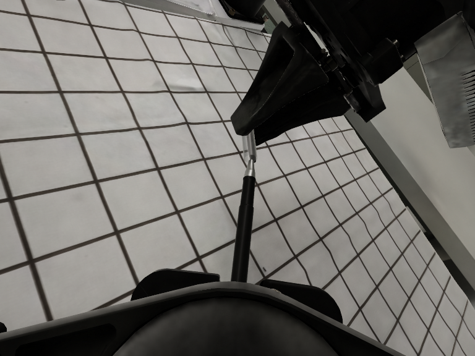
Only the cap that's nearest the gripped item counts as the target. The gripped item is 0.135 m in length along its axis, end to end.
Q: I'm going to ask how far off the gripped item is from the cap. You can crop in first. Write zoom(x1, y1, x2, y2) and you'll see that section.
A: zoom(200, 130, 300, 230)
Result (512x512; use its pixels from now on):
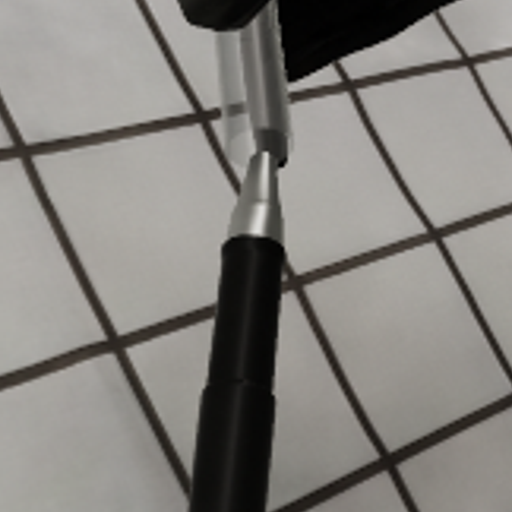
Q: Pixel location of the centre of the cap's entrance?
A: x=259, y=148
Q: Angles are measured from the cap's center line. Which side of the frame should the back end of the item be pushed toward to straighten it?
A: Right
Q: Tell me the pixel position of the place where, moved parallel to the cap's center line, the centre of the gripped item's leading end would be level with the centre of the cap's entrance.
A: x=260, y=133
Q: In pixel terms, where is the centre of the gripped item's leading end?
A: x=263, y=158
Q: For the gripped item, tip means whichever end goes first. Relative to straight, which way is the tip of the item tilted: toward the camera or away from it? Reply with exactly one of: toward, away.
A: away
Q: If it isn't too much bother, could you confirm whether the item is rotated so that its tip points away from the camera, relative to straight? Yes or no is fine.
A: Yes
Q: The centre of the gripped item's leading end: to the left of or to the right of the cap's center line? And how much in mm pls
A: 0 mm
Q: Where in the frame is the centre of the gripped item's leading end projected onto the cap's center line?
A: x=262, y=172
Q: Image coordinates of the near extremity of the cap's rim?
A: x=257, y=129
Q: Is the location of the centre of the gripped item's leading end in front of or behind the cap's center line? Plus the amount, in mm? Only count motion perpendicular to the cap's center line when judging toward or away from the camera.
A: in front, 3 mm
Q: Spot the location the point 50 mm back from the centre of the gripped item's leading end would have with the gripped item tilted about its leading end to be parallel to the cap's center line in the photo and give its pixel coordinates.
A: x=302, y=505
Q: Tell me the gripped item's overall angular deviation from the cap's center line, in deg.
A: 10°
